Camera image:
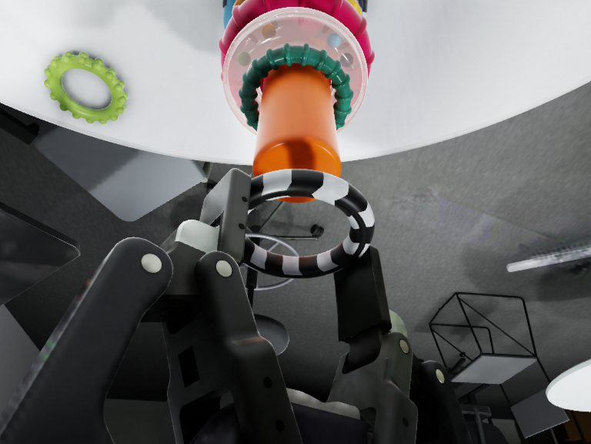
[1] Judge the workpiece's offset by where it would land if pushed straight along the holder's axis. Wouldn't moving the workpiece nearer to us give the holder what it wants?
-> No

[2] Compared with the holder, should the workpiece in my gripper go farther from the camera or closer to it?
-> It should go farther from the camera.

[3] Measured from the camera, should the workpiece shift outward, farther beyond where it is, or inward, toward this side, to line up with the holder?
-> Outward
